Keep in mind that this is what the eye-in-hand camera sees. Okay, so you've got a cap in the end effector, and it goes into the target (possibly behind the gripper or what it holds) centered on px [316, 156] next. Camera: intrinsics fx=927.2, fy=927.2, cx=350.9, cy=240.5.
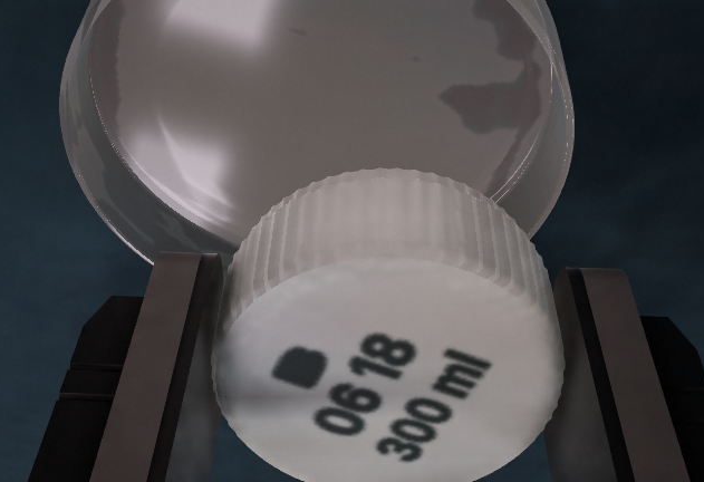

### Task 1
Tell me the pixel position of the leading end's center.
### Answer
(386, 293)
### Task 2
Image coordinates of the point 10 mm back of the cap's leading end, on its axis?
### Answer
(386, 348)
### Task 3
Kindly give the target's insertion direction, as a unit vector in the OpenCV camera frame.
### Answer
[0.04, -0.71, 0.71]
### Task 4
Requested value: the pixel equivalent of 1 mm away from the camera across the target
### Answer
6.5
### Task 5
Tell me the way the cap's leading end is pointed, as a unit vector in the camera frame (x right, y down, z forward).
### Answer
[0.03, -0.61, 0.79]
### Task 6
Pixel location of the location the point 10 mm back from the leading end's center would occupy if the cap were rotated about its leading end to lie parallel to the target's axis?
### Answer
(385, 355)
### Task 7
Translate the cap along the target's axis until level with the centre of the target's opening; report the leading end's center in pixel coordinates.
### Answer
(386, 264)
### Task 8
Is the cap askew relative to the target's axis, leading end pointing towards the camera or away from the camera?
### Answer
Away
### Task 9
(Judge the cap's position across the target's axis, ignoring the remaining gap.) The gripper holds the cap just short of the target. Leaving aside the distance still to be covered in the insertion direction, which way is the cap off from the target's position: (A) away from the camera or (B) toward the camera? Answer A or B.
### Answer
A
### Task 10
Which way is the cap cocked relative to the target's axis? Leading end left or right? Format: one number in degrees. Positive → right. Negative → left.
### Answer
0
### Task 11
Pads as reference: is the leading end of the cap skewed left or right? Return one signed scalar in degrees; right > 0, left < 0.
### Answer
0
